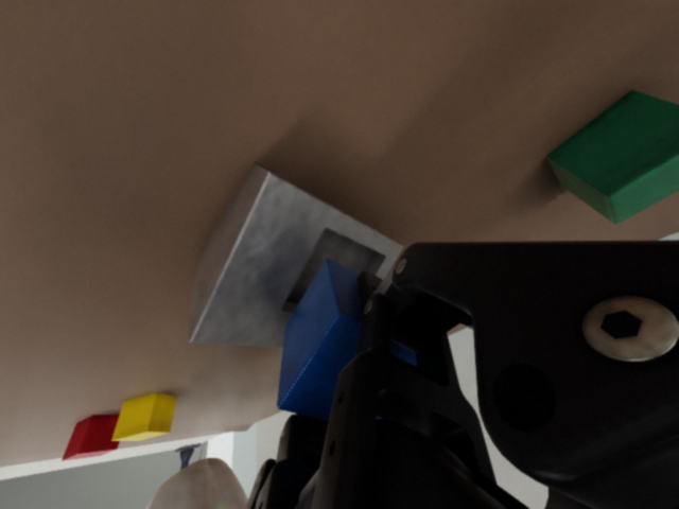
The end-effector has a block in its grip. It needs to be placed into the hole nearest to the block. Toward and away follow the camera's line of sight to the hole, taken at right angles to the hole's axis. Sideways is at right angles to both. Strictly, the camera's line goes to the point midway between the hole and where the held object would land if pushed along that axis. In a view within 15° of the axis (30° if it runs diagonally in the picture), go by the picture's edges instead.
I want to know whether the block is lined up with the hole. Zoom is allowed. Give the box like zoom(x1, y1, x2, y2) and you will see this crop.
zoom(260, 170, 490, 400)
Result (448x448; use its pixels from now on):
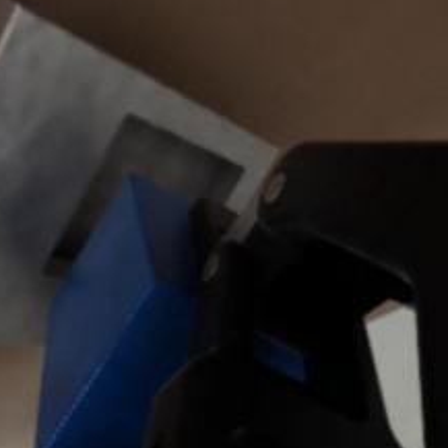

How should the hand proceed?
Swing the block's rear end 14° to the right and 17° away from the viewer, pivoting on its leading end. Move the block 9 mm to the right and 6 mm toward the viewer. Then slide it straight in.

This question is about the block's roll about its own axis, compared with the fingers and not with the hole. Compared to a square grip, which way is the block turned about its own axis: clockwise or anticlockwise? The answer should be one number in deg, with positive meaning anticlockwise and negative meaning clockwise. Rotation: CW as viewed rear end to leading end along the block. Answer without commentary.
-1
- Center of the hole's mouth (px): (152, 217)
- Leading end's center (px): (160, 271)
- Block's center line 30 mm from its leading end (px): (179, 345)
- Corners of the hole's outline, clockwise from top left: (126, 111), (246, 168), (171, 296), (39, 275)
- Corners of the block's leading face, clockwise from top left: (128, 169), (270, 238), (185, 355), (47, 306)
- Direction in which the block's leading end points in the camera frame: [-0.14, -0.37, 0.92]
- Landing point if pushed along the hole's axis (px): (139, 247)
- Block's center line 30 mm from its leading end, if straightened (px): (220, 342)
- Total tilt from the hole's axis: 22°
